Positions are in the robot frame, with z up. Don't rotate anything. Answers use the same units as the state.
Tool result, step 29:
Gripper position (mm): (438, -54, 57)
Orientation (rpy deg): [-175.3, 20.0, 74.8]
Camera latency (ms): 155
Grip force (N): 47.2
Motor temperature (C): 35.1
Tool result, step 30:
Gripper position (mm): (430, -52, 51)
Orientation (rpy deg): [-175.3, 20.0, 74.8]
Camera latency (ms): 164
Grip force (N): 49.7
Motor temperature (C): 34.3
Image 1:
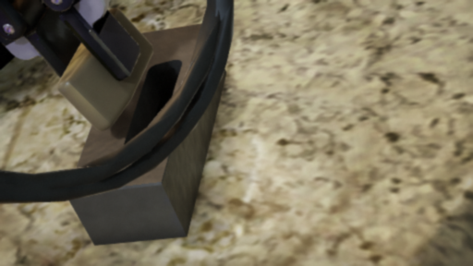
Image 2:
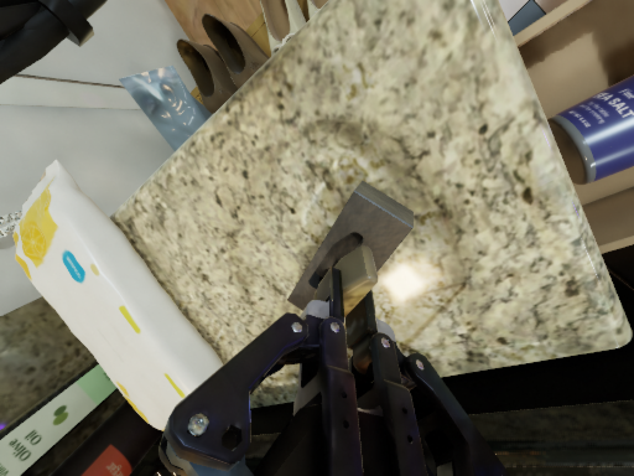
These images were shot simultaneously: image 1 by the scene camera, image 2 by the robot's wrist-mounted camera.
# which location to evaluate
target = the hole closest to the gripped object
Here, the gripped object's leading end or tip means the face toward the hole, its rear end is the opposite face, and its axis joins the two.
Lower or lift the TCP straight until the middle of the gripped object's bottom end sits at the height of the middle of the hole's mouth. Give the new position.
(430, -52, 40)
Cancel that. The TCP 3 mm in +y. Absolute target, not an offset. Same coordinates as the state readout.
(430, -49, 51)
